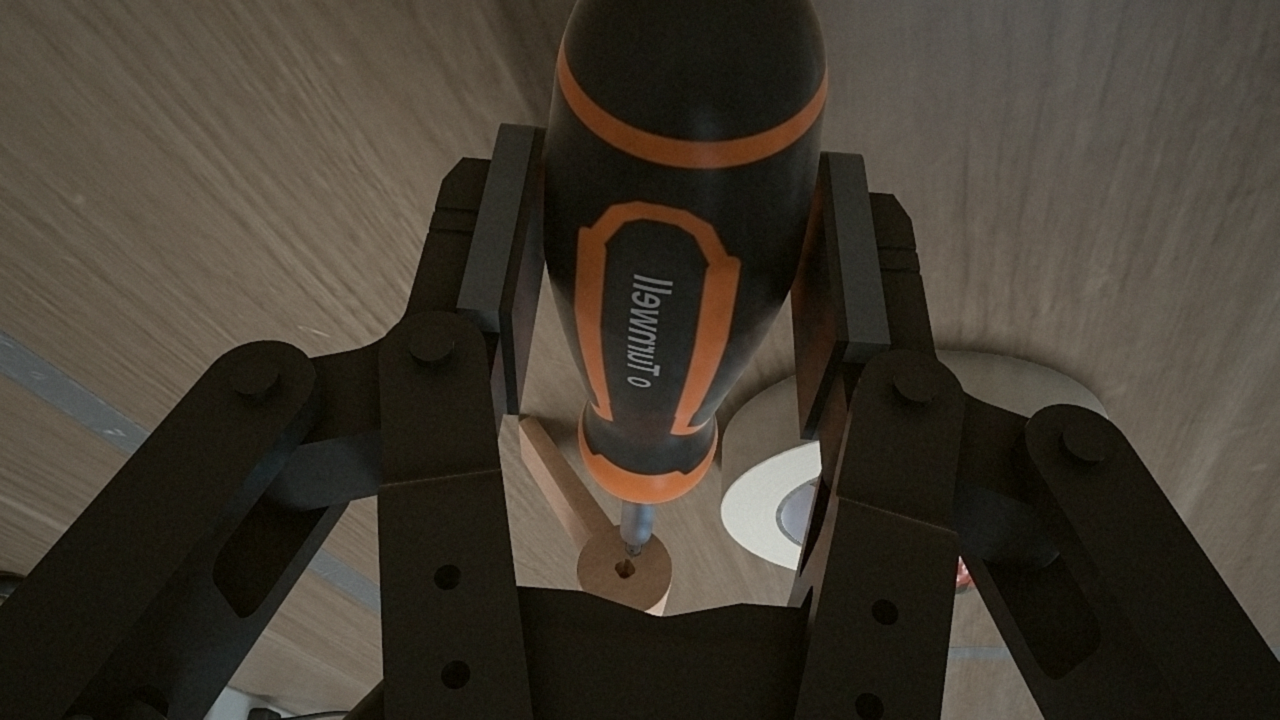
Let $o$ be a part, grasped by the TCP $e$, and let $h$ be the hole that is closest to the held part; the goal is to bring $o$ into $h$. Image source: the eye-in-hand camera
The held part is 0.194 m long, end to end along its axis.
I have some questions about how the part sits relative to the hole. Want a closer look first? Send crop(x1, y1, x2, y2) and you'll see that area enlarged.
crop(580, 500, 690, 610)
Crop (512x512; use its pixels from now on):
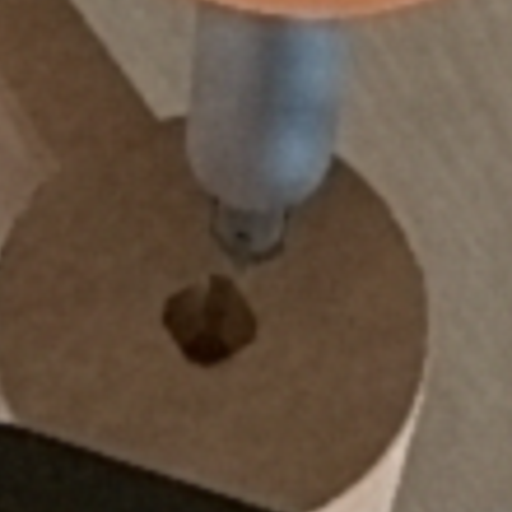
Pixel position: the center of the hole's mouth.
(210, 320)
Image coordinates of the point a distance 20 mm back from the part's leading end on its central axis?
(260, 139)
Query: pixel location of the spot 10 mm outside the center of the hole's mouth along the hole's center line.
(218, 262)
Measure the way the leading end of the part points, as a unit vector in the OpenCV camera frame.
[-0.05, 0.52, 0.86]
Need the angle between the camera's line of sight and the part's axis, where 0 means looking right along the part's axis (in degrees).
20
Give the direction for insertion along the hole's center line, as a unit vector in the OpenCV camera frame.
[-0.06, 0.53, 0.85]
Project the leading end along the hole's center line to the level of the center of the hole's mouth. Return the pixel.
(239, 298)
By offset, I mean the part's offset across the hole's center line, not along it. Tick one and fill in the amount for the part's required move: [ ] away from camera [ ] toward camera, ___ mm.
Toward camera, 1.7 mm
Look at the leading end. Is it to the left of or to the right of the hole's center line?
Right
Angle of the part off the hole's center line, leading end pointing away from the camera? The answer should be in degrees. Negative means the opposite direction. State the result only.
1
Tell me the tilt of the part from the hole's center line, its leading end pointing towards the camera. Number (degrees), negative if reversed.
-1
